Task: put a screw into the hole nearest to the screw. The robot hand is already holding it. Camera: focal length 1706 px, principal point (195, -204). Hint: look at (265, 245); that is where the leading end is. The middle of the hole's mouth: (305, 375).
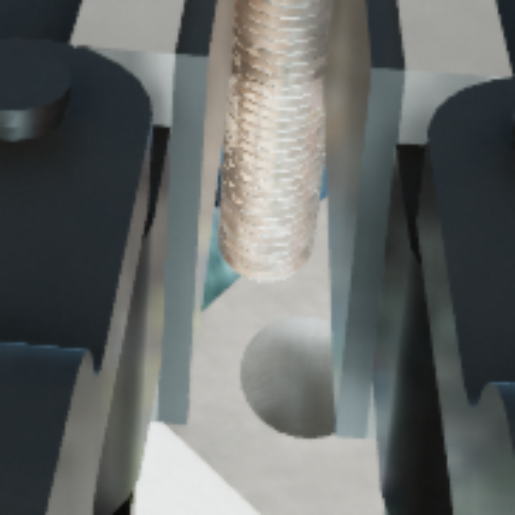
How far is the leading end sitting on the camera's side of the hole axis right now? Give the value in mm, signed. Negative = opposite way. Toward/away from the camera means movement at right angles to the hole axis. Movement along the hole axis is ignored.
+2.0
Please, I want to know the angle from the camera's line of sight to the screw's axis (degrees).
32
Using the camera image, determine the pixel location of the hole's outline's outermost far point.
(312, 316)
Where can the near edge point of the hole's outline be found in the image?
(297, 438)
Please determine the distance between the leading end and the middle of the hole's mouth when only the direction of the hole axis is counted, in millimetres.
23.8
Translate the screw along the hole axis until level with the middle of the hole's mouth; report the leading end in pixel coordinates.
(249, 387)
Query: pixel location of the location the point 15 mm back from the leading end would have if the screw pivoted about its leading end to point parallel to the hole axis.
(276, 137)
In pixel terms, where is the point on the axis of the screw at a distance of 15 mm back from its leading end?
(275, 136)
